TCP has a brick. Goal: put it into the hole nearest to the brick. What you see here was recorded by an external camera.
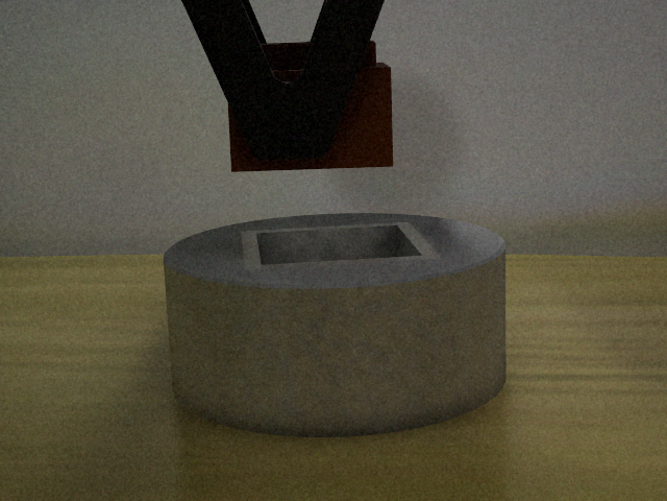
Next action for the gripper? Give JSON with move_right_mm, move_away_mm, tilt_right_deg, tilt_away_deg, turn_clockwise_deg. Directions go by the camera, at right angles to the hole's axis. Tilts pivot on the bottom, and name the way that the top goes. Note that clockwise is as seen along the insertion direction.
{"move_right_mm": 3.7, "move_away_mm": 2.5, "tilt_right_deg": 0, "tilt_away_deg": -1, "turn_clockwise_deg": -6}
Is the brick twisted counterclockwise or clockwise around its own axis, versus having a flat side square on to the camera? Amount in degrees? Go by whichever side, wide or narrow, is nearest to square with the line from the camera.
clockwise, 1.2 degrees
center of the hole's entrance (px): x=334, y=243
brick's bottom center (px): x=313, y=159
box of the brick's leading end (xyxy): [231, 149, 393, 172]
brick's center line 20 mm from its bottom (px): x=310, y=63
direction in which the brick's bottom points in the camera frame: [0.03, 0.98, 0.20]
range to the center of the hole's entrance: 23.6 cm
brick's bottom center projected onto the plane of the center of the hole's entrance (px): x=317, y=246
